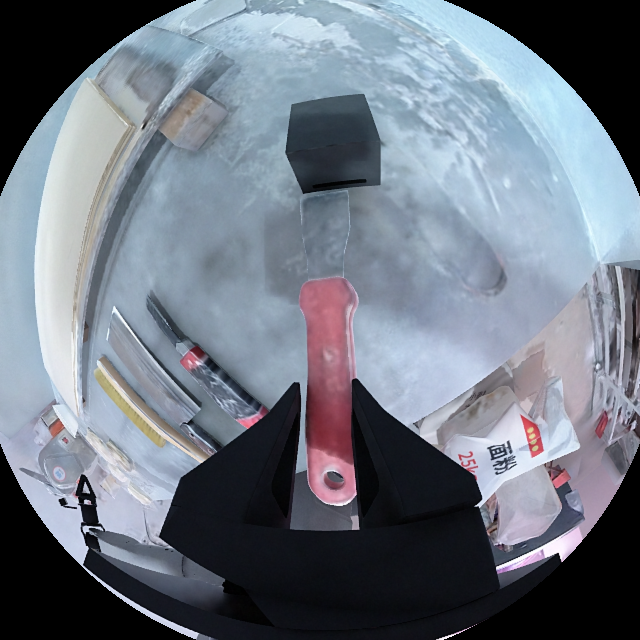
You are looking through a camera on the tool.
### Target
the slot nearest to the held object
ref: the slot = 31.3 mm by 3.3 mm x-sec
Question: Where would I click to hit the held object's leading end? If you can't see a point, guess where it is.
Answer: (323, 194)

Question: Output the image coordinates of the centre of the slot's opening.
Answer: (339, 183)

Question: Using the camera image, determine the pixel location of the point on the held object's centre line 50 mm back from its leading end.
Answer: (327, 271)

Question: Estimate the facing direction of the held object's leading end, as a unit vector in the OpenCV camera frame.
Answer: [-0.03, -0.99, 0.15]

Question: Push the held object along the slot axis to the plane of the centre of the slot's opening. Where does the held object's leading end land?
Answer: (323, 190)

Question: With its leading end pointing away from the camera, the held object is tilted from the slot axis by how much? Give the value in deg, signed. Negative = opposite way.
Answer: -3

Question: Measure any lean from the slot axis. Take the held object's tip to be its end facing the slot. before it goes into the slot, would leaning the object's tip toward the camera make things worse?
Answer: yes

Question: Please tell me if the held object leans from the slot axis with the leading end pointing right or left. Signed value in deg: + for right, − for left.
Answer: -1

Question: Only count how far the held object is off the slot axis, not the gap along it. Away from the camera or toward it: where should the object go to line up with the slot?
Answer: Toward it

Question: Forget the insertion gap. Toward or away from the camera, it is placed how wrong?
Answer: Too far away from the camera

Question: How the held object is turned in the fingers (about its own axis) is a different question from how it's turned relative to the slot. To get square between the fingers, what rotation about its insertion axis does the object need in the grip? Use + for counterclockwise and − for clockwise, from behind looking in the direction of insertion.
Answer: -17°

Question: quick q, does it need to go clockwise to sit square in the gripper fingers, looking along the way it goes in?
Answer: yes

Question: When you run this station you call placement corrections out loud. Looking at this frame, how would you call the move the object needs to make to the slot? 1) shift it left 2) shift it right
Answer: 2

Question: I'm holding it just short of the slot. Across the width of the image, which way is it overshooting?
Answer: To the left.

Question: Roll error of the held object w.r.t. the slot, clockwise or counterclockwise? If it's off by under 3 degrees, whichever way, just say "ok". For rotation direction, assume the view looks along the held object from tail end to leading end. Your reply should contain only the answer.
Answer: counterclockwise

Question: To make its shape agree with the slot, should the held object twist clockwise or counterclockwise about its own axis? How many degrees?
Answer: clockwise, 6 degrees
